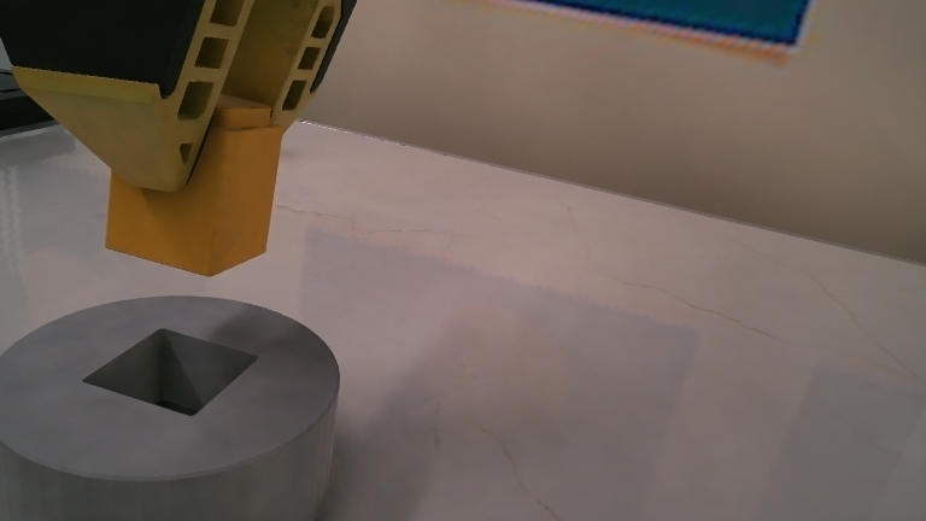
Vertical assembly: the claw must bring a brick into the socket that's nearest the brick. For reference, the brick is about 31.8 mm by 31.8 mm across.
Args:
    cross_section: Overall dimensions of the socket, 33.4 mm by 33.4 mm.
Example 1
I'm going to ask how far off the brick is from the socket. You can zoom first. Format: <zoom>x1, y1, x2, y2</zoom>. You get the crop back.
<zoom>0, 20, 470, 490</zoom>
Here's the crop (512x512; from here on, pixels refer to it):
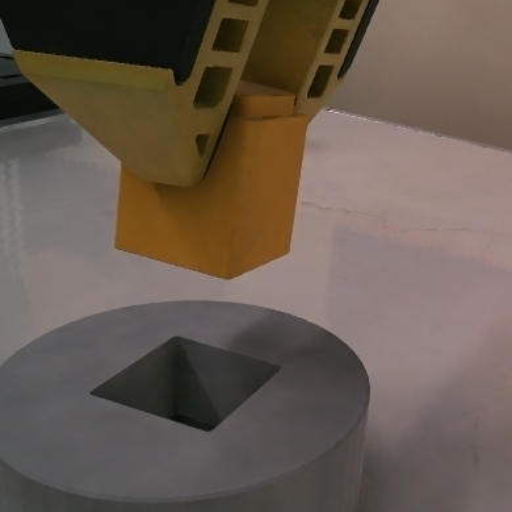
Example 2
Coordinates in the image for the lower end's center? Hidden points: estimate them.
(206, 250)
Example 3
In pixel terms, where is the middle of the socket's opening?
(191, 379)
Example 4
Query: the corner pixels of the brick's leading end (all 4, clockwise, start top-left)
(111, 247), (188, 224), (290, 252), (229, 280)
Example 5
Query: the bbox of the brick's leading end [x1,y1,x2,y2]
[111, 224, 290, 280]
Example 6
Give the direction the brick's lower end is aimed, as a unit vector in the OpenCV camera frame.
[-0.21, 0.94, 0.26]
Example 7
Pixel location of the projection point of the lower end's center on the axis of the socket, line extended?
(192, 276)
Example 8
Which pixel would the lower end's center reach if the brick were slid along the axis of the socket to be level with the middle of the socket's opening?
(205, 347)
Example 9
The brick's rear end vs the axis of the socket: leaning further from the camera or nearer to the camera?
further
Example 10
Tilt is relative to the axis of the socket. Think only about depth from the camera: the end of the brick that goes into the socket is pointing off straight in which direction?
Toward the camera
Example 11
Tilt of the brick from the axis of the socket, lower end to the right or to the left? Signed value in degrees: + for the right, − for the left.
-5.0
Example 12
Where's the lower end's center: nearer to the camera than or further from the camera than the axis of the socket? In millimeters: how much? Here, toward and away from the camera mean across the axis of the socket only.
further, 16.0 mm
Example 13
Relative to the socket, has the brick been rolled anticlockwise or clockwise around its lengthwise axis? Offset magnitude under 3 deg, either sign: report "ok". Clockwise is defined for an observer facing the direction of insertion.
ok
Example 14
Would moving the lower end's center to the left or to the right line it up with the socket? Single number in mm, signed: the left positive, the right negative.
3.4
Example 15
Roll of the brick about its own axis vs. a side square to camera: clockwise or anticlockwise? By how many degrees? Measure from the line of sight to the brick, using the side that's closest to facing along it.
clockwise, 30.4 deg
